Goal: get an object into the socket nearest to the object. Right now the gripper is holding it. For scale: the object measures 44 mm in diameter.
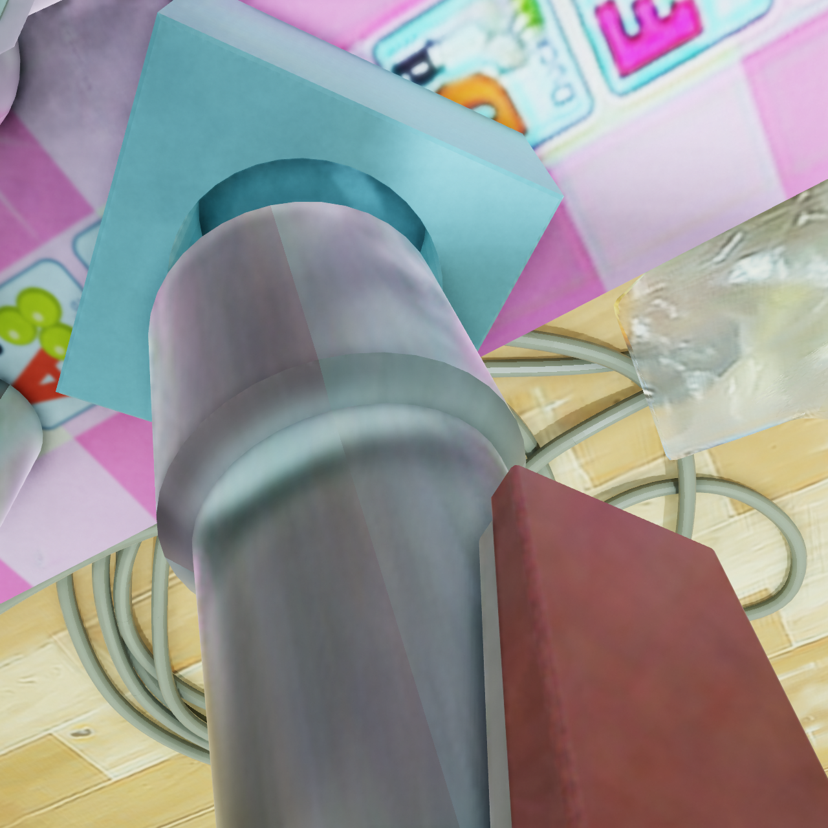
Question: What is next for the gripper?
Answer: Tilt the object's back end 12° left and 4° towards the camera, pivoting on its leading end. Shift the object 2.4 mm away from the camera. Then push it straight in.
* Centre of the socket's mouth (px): (307, 295)
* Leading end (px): (301, 338)
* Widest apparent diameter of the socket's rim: 276 px
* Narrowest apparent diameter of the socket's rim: 249 px
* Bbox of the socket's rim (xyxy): [167, 158, 441, 409]
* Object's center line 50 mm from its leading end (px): (376, 595)
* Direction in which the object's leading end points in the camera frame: [-0.26, -0.61, 0.74]
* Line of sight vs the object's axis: 34°
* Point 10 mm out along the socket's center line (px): (304, 321)
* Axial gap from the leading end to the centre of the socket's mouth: 20.6 mm
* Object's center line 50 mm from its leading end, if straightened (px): (279, 571)
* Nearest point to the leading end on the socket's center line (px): (302, 352)
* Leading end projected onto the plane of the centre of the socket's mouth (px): (306, 282)
